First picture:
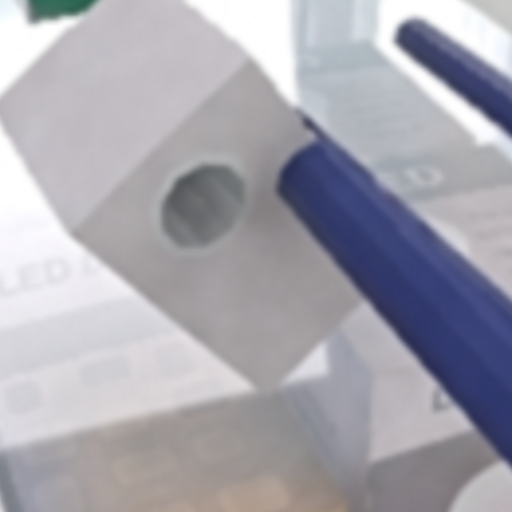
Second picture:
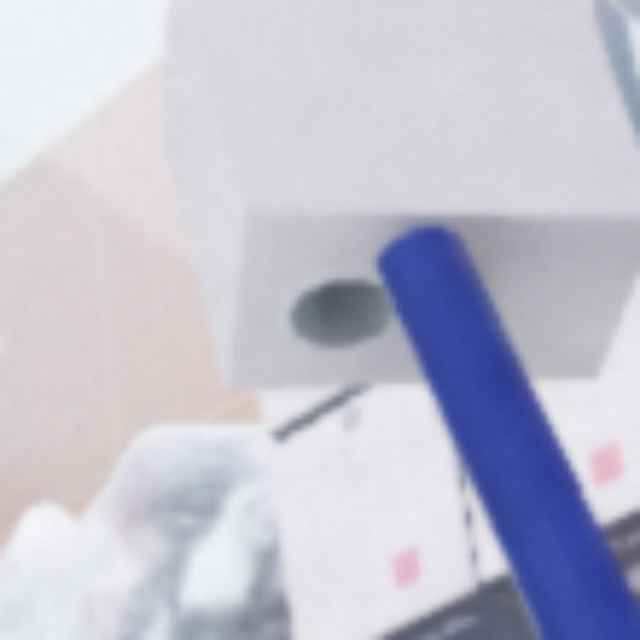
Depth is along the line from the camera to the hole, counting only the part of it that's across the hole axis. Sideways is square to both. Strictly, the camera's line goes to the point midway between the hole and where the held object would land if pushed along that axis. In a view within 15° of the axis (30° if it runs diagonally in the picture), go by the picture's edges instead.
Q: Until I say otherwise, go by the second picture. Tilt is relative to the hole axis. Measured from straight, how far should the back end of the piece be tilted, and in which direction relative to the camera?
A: 6°, toward the camera

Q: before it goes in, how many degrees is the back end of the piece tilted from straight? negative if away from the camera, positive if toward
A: -6°

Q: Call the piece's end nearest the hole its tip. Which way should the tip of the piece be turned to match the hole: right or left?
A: Right

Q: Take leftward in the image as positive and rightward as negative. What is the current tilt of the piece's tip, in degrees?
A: 8°

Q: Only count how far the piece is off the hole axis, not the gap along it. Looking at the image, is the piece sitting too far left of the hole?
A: No

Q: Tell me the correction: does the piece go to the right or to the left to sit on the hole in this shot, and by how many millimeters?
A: To the left, 8 millimeters

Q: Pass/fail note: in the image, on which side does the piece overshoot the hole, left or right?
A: Right

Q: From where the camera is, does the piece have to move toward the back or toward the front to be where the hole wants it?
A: back

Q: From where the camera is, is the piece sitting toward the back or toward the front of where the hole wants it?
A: front

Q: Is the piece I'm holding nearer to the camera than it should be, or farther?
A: It's nearer than it should be.
